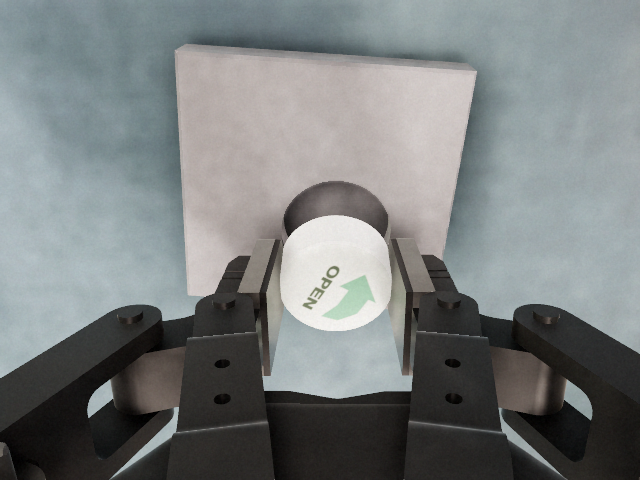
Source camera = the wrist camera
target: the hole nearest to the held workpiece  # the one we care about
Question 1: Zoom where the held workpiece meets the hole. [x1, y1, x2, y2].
[240, 140, 460, 360]
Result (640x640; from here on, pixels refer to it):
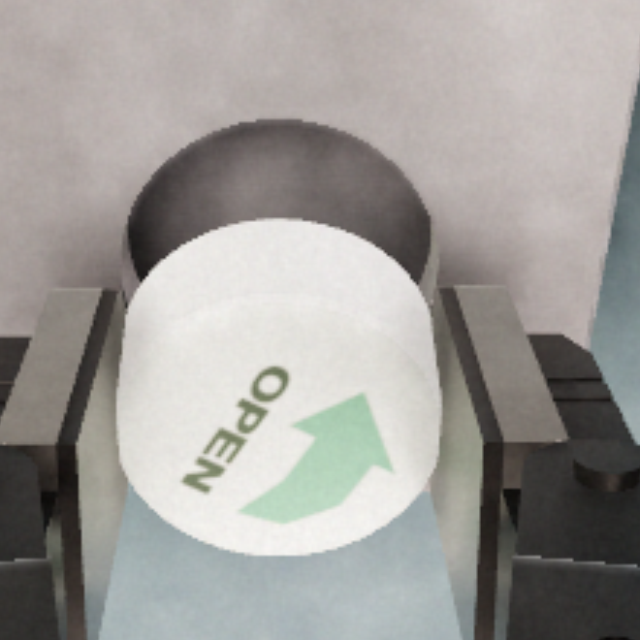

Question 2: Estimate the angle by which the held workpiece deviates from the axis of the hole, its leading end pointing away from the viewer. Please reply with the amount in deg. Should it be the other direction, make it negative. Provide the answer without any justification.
-7

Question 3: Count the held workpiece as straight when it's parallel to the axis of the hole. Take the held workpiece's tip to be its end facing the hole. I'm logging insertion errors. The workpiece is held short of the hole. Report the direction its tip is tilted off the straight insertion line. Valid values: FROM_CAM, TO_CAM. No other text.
TO_CAM
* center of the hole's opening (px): [278, 268]
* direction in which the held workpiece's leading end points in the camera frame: [0.02, -0.56, 0.83]
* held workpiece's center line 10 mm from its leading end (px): [278, 413]

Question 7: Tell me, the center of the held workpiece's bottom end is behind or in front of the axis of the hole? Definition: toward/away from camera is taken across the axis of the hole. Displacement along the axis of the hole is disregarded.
behind
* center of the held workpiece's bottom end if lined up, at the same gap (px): [278, 298]

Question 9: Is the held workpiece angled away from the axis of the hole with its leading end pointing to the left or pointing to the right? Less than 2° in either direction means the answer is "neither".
neither
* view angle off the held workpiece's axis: 36°
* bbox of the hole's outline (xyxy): [121, 120, 437, 404]
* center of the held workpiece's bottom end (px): [277, 352]
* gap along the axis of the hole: 7 mm
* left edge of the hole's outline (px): [120, 266]
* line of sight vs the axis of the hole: 26°
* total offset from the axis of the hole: 6 mm
